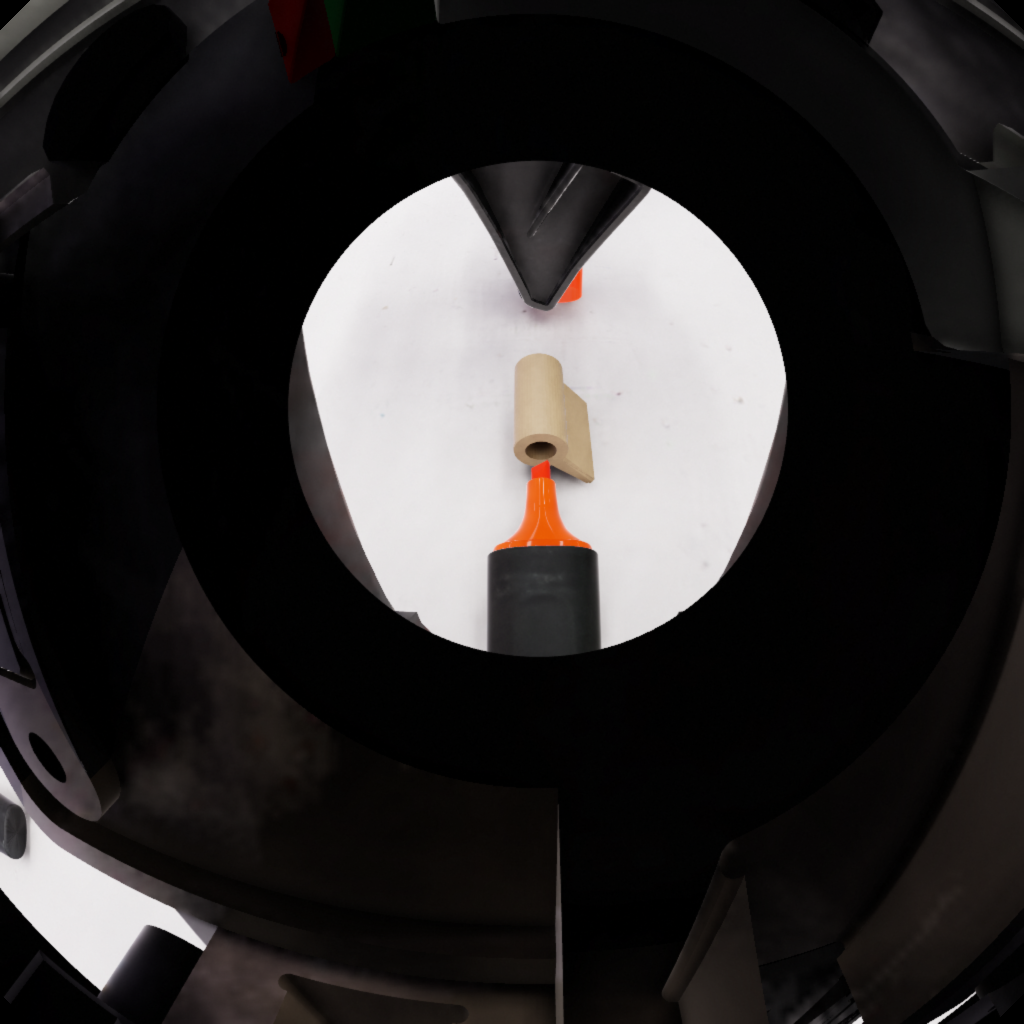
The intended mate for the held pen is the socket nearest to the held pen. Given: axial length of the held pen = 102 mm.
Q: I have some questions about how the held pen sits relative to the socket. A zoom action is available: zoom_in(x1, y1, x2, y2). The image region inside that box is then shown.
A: zoom_in(460, 370, 640, 550)
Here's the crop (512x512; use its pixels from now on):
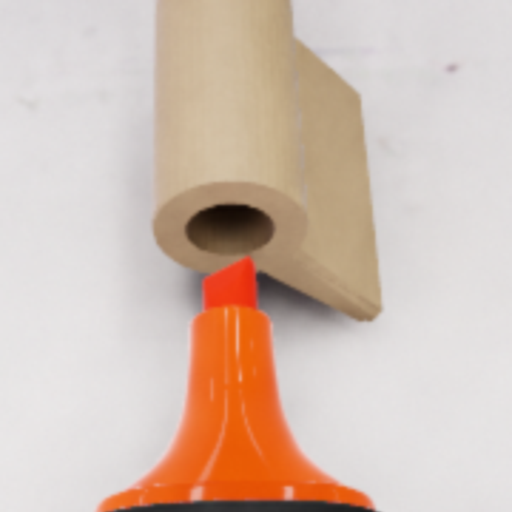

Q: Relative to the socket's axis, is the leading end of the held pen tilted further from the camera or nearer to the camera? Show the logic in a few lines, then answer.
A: If it were straight, the held pen would be seen about 54° from end-on
It's seen about 59° from end-on
Its tail end leans 59 - 54 = 5° further from the camera, so its leading end points nearer to the camera
Answer: nearer

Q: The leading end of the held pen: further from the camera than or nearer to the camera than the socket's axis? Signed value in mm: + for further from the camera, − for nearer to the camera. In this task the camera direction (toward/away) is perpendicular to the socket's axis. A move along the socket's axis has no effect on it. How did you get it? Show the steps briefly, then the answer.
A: Leading end at (231, 263), socket at (230, 230)
Gap along the axis ≈ 9.0 mm
Pushed straight in, it lands at (229, 191)
Its miss has a component of 38.5 px nearer to the camera
Scale that way ≈ 6.05 px/mm
Offset = 38.5 / 6.05 = 6.4 mm
Answer: -6.4

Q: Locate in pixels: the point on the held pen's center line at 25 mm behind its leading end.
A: (237, 505)

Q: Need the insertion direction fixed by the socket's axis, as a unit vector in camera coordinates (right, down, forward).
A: [0.01, -0.86, 0.51]

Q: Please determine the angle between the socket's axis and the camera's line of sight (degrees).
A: 52°

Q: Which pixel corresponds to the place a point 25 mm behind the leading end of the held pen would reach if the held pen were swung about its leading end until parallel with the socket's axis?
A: (236, 494)

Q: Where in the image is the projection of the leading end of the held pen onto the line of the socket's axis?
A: (232, 300)
